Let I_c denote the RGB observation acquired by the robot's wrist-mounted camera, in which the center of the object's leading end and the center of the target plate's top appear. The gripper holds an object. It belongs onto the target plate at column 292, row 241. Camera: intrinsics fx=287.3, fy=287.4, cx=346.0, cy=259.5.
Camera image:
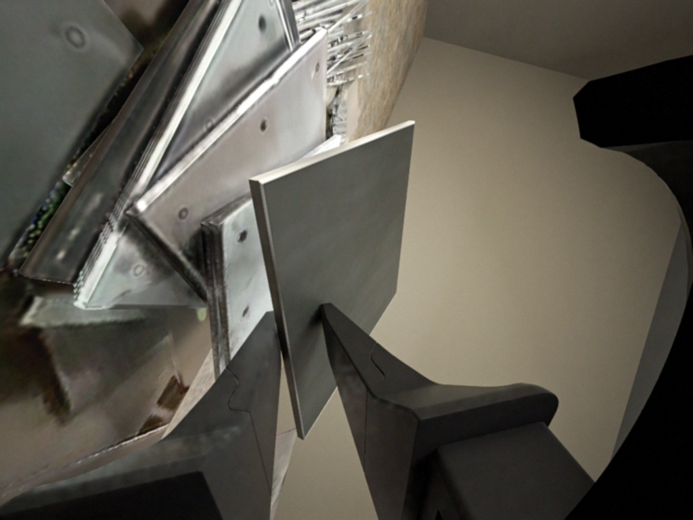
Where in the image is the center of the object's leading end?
(357,265)
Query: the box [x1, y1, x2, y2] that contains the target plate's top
[216, 134, 341, 370]
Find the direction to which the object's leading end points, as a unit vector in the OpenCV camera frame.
[-0.88, -0.25, 0.41]
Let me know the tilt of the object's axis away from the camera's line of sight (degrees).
68
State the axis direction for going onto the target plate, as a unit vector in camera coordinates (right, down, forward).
[-0.93, -0.35, 0.13]
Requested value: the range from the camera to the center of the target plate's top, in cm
17.5 cm
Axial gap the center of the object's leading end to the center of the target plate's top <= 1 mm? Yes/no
no
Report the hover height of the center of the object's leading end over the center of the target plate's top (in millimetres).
42.6
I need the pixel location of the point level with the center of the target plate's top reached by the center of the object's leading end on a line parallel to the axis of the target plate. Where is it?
(284,238)
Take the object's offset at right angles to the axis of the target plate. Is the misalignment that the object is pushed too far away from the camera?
No
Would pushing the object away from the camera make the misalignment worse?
No
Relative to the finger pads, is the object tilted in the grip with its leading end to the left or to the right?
left
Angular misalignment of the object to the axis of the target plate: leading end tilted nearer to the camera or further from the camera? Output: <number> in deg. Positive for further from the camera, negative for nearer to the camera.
17
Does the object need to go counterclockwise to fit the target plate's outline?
Yes
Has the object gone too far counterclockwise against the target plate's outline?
No
